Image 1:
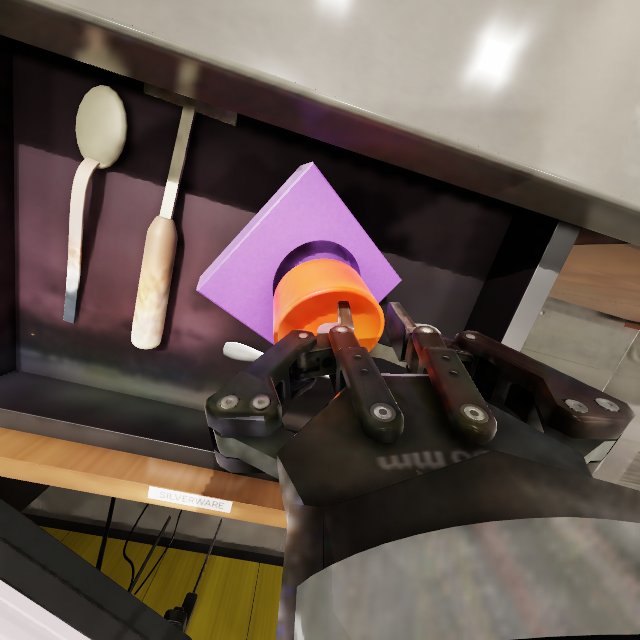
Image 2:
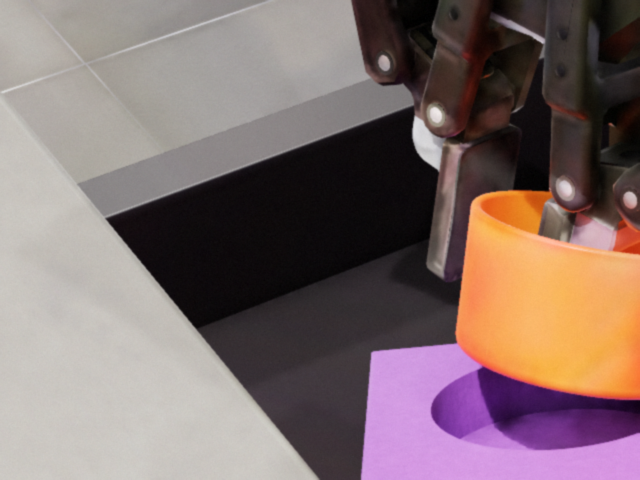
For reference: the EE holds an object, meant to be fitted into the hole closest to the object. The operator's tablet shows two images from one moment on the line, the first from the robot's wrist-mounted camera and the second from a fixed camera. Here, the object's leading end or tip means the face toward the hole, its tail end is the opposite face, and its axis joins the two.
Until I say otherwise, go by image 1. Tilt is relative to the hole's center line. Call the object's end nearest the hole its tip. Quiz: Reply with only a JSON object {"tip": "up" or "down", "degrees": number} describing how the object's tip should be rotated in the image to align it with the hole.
{"tip": "down", "degrees": 14}

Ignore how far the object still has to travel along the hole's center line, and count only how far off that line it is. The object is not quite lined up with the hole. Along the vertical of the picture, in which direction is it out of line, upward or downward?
Downward

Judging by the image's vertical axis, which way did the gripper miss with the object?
Down

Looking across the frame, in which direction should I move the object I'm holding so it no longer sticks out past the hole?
To the right.

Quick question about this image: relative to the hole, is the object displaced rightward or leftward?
It's displaced leftward.

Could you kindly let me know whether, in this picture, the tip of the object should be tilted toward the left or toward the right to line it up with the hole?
The tip should be tilted toward the left.

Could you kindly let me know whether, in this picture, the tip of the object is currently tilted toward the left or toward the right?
The tip is tilted toward the right.

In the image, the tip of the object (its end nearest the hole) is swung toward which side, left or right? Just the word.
right
